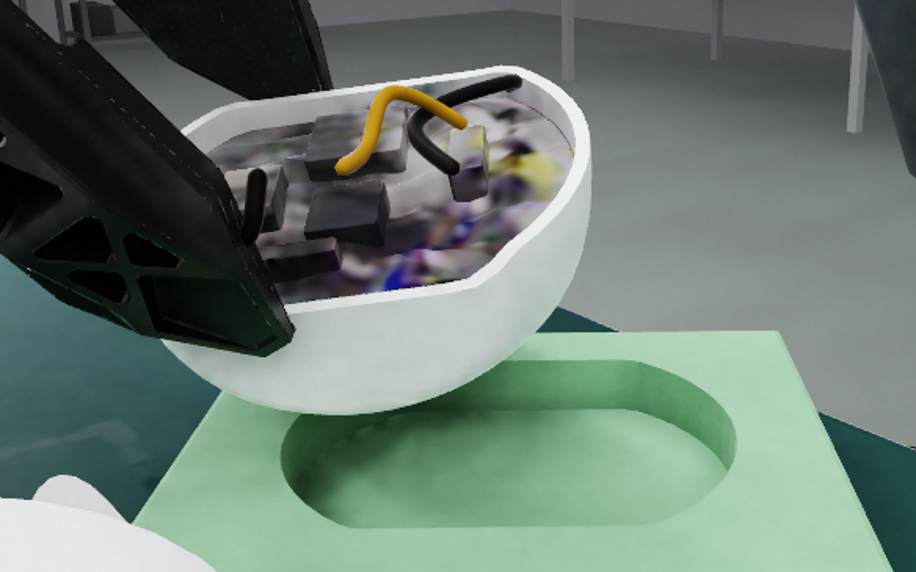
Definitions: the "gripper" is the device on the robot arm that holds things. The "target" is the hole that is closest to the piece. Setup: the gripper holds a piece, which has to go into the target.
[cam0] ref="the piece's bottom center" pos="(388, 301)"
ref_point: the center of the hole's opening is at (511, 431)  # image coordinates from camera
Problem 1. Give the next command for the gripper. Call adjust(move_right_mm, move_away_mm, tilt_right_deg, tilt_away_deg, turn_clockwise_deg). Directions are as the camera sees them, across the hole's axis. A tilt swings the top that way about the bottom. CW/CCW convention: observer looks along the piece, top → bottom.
adjust(21.1, -13.4, 9, 18, 0)
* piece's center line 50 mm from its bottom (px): (316, 56)
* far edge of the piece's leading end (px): (381, 209)
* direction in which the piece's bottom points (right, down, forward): [0.13, 0.78, 0.61]
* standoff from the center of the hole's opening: 21 mm
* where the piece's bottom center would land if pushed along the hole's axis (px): (394, 407)
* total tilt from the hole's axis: 20°
